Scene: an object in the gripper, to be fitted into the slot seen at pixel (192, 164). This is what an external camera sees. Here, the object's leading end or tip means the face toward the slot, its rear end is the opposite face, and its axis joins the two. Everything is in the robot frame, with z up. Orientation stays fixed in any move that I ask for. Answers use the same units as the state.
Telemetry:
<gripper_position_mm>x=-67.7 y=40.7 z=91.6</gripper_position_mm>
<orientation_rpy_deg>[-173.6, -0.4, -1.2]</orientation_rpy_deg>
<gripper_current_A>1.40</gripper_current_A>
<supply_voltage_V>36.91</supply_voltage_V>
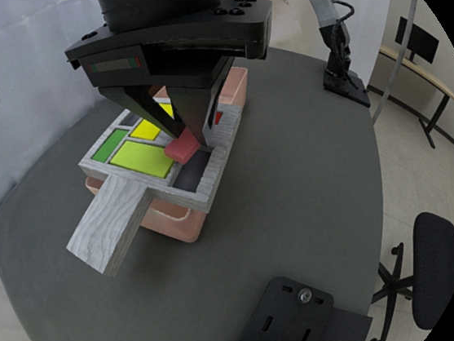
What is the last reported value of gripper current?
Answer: 1.40 A

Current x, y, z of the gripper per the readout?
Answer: x=-67.7 y=40.7 z=91.6
